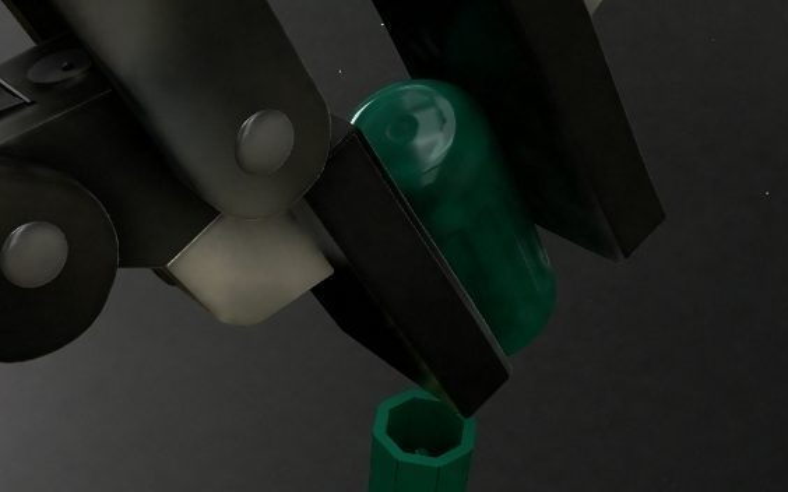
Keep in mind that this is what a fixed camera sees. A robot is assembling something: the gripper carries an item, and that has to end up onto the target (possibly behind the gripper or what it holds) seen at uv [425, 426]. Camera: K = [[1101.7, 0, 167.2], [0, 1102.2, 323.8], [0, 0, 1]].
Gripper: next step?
Tilt the item's rear end 16 degrees to the right and 22 degrees away from the viewer, pivoting on its bottom. Move the item 4.1 mm to the left and 4.4 mm toward the viewer. Then guide it straight on.
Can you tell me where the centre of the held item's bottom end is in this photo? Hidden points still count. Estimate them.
(478,298)
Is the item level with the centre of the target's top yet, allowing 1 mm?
No
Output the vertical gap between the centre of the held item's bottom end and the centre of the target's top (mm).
18.5
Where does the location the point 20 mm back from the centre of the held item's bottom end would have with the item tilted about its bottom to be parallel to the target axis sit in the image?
(501,154)
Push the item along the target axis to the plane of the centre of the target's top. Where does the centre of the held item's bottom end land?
(461,406)
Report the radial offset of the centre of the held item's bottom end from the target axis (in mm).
6.0
